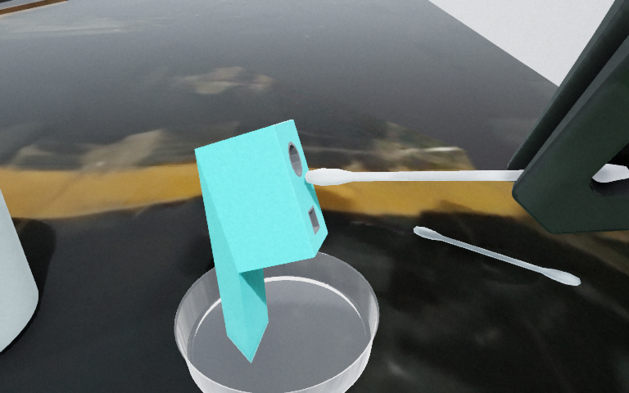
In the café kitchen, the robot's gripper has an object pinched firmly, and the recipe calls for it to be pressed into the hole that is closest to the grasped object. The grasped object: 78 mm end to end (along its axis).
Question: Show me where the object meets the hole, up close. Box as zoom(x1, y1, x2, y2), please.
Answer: zoom(260, 100, 410, 250)
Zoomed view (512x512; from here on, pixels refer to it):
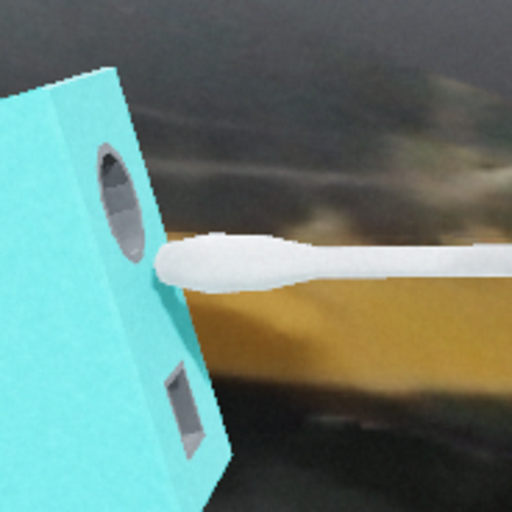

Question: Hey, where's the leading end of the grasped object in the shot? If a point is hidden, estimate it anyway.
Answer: x=153, y=264

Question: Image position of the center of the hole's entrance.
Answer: x=121, y=203

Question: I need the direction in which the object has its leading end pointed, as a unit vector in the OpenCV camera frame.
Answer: [-0.87, -0.01, 0.48]

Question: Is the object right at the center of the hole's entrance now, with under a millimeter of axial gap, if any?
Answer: yes

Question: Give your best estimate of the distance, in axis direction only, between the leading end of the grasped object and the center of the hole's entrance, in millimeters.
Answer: 0.5 mm

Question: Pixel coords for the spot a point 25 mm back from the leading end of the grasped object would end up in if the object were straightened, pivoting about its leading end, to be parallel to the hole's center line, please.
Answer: x=435, y=189

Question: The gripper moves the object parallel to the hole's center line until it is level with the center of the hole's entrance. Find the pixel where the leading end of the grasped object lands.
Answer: x=149, y=265

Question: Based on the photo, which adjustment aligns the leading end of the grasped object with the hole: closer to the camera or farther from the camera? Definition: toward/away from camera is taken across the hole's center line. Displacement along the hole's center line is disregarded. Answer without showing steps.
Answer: closer

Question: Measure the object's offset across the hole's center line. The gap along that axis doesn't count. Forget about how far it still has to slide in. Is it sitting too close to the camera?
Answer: No

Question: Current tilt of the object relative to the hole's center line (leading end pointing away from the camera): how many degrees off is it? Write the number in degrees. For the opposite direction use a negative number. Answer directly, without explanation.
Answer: 15

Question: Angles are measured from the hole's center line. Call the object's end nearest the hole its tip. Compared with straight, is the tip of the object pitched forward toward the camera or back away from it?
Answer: The tip is pitched back away from the camera.

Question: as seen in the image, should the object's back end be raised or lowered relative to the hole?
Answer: it should be raised.

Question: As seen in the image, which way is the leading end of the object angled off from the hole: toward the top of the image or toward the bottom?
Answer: top
